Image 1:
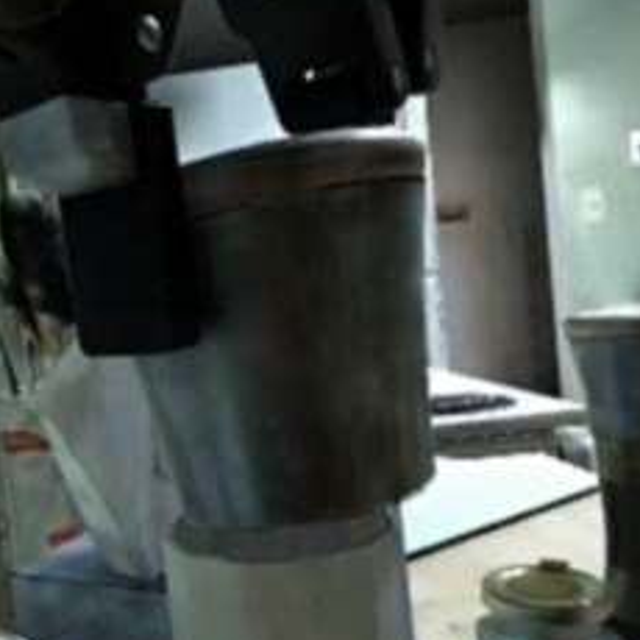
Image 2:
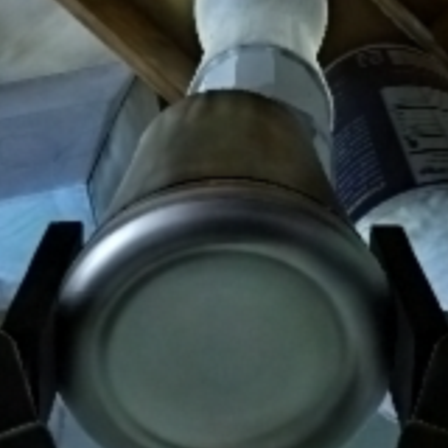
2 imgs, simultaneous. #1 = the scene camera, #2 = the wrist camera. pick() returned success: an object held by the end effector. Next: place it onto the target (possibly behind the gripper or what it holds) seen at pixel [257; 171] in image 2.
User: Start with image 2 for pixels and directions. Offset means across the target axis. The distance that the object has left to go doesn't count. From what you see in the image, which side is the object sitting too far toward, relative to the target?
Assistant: The left

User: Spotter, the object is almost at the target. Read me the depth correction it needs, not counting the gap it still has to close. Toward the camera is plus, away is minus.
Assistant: -1.8 mm

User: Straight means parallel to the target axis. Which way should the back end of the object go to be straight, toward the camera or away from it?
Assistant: Toward the camera, by 4°.

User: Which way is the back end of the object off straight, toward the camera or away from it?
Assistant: Away from the camera, by 4°.

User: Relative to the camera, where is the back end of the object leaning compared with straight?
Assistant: Away from the camera

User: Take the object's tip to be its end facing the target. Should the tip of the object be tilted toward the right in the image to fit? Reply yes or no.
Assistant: yes

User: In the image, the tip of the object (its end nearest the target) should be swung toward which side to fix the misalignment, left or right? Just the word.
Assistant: right

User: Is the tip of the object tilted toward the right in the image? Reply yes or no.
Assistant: no
